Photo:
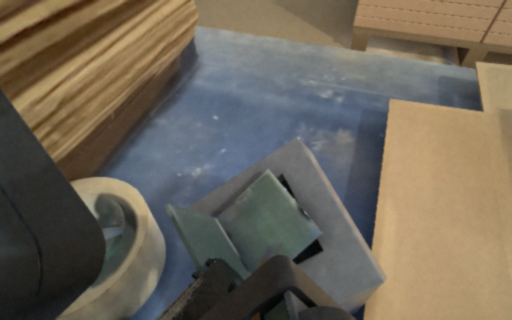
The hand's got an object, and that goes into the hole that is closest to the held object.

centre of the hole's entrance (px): [267, 229]
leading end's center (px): [264, 226]
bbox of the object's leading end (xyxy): [215, 169, 322, 289]
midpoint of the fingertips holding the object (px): [224, 270]
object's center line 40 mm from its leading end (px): [225, 213]
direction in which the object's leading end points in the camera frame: [0.43, 0.32, 0.84]
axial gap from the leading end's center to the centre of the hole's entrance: 4.5 mm
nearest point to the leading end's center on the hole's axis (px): [263, 229]
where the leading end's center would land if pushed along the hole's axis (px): [267, 227]
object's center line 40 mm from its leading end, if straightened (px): [226, 218]

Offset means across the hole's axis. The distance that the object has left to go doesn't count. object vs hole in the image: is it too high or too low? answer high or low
high

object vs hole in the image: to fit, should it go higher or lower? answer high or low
low

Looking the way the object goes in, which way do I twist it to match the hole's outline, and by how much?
Clockwise, 12°

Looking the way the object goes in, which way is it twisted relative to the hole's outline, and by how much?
Counterclockwise, 12°

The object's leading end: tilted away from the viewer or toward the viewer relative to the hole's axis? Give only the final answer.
toward

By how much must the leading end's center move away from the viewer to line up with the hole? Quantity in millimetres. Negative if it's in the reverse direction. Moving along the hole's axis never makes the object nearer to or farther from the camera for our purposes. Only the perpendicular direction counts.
+0.1

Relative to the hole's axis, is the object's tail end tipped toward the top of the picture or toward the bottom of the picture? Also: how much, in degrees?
up, 3 deg

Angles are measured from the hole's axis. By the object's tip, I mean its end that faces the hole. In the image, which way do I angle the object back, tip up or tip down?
Tip up
